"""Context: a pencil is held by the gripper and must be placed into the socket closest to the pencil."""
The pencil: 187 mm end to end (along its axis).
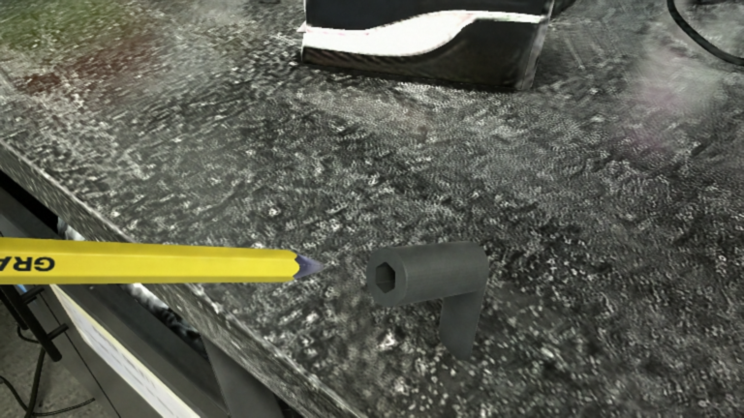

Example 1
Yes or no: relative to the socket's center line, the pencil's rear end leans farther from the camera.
no
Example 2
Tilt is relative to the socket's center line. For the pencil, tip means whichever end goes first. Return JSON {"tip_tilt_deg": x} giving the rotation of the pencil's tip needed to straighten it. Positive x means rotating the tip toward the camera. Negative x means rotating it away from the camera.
{"tip_tilt_deg": 4.7}
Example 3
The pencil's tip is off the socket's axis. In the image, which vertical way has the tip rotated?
Down
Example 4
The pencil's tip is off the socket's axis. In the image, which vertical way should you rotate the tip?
Up
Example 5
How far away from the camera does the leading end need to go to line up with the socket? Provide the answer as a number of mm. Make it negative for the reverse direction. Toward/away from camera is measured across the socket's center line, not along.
-0.4
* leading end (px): [322, 266]
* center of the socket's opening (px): [385, 277]
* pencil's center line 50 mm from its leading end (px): [116, 262]
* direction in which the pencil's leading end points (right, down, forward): [0.70, 0.09, 0.71]
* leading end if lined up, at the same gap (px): [325, 285]
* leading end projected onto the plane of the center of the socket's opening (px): [381, 260]
